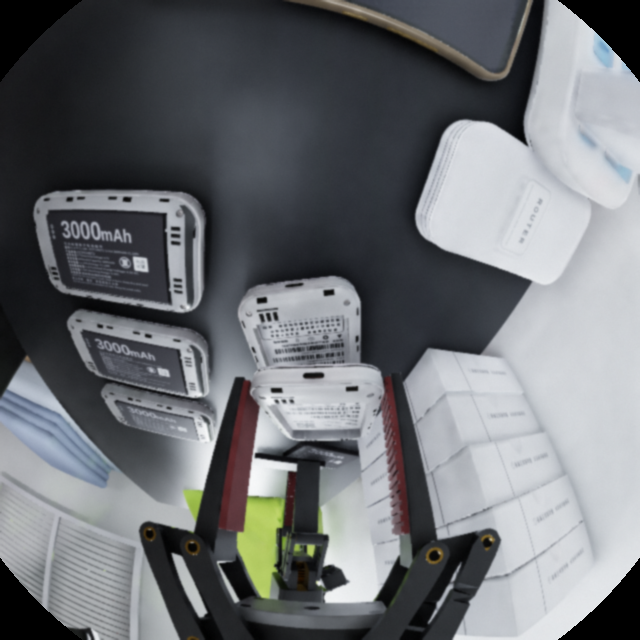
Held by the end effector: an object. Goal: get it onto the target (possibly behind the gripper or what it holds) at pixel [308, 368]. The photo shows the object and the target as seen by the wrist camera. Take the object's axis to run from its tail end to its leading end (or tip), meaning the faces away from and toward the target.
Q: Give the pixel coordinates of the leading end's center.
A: (322, 402)
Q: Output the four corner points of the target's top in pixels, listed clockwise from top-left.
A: (237, 304), (355, 291), (356, 407), (279, 414)
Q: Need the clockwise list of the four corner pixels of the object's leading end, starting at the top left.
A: (250, 362), (381, 358), (365, 422), (289, 424)
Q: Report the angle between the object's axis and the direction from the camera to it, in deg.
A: 70.2°
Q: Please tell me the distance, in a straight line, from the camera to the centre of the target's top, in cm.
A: 16.4 cm
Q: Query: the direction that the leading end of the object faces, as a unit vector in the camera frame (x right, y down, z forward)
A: [0.00, -0.80, 0.60]
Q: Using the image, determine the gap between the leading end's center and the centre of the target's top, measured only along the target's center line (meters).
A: 0.0136 m
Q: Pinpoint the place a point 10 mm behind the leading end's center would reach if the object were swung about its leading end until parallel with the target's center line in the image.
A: (323, 416)
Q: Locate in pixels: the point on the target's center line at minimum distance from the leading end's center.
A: (309, 386)
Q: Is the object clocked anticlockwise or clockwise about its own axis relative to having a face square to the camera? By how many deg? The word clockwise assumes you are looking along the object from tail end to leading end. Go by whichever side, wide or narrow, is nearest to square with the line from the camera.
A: anticlockwise, 4.0°
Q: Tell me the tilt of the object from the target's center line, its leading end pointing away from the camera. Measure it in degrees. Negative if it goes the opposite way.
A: -12.7
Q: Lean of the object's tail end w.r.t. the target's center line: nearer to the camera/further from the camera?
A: further
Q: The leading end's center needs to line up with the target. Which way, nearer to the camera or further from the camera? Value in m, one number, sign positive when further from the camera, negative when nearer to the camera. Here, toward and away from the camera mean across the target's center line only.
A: -0.0168
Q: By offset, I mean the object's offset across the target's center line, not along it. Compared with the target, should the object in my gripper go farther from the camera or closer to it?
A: It should go closer to the camera.
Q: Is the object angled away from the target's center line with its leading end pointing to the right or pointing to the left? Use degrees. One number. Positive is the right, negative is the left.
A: 3.6
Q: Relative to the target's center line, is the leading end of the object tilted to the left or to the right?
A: right
